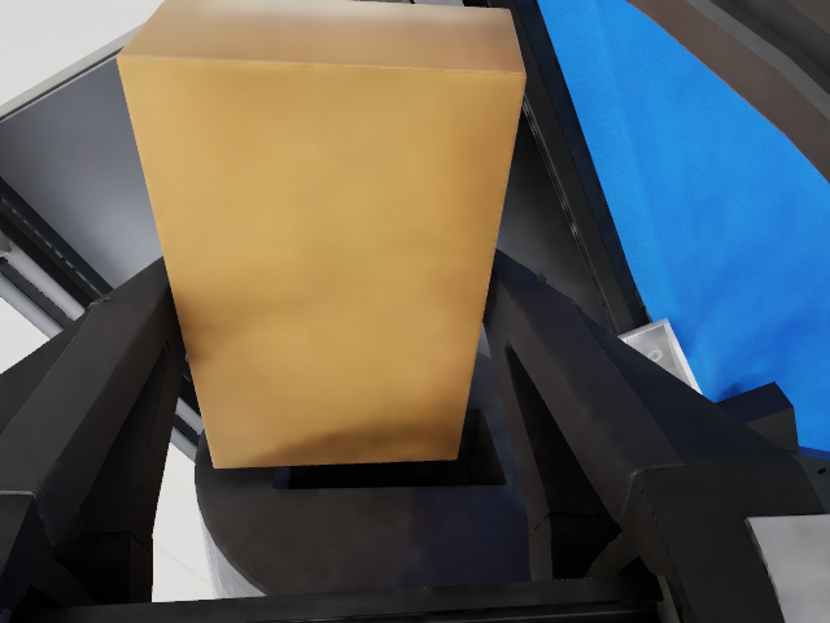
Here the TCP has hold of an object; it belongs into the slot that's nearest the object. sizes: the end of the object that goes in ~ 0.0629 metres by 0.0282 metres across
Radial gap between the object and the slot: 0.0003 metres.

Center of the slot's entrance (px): (389, 445)
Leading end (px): (337, 422)
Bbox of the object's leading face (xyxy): [216, 382, 454, 469]
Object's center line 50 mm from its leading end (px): (337, 282)
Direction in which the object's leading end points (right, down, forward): [-0.08, 0.73, 0.67]
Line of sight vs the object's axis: 38°
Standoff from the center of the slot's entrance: 10 mm
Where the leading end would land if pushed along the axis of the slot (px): (336, 446)
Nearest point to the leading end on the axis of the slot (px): (391, 421)

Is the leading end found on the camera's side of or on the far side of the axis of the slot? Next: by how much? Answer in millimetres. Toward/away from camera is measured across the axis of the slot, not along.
Camera's side, 1 mm

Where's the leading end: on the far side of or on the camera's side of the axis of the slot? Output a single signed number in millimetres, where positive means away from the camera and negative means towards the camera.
-1

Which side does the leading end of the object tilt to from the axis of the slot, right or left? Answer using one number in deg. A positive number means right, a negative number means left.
1

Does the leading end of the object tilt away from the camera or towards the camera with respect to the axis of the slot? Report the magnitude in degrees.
Away, 5°

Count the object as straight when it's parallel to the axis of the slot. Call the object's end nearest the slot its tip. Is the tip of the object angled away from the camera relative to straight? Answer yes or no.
yes

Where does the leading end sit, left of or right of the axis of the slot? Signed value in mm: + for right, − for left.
-15

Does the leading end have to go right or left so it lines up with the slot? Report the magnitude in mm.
Right, 15 mm
